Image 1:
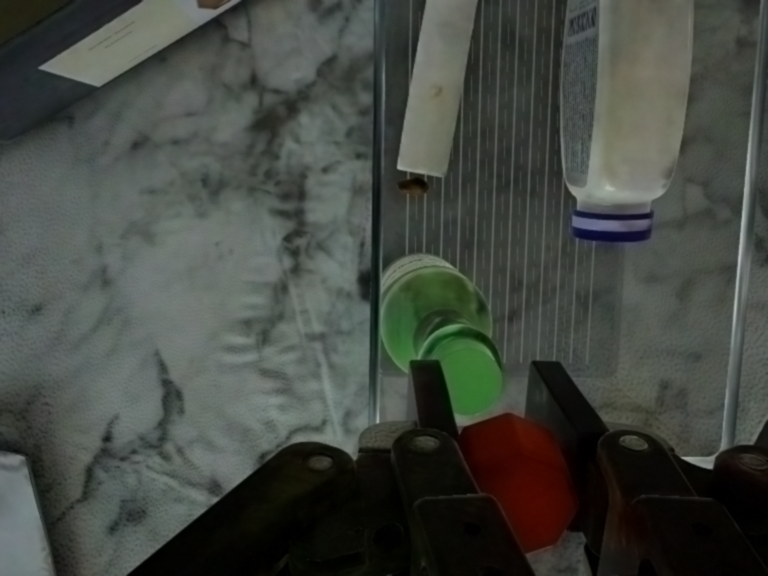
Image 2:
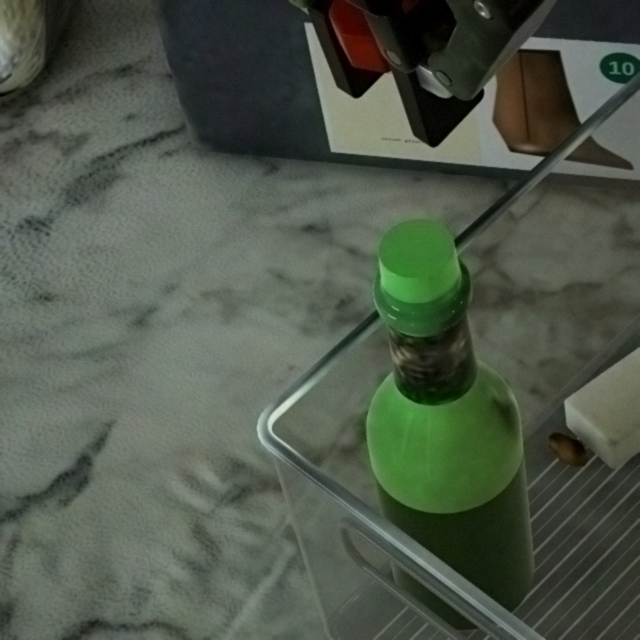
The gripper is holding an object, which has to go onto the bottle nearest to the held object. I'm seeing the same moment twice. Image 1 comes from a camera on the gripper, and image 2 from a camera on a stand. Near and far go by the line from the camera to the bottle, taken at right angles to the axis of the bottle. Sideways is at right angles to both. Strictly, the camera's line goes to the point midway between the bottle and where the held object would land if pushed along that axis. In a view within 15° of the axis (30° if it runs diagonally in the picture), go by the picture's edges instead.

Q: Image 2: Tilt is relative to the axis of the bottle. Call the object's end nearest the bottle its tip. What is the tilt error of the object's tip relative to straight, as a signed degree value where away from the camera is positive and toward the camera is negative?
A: +7°
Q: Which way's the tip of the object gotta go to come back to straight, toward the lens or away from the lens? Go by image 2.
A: Toward
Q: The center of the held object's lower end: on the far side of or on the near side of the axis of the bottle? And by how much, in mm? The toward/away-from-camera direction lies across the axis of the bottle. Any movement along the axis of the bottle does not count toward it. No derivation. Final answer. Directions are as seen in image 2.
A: Far side, 7 mm
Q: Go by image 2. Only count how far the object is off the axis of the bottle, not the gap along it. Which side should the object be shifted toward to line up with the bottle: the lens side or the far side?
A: the lens side
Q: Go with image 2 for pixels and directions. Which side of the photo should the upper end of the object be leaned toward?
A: The right.
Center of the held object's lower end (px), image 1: [503, 466]
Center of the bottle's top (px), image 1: [467, 382]
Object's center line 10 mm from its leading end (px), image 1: [513, 496]
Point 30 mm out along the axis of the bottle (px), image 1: [485, 413]
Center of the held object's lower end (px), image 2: [385, 33]
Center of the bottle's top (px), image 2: [416, 248]
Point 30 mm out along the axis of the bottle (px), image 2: [405, 178]
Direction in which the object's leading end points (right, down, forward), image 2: [0.26, 0.48, 0.84]
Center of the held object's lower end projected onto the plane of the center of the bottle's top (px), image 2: [414, 228]
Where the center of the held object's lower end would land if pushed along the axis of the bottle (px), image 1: [451, 366]
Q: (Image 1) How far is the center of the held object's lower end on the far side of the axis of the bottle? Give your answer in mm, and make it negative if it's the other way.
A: -7
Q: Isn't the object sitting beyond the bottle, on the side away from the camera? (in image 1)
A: No
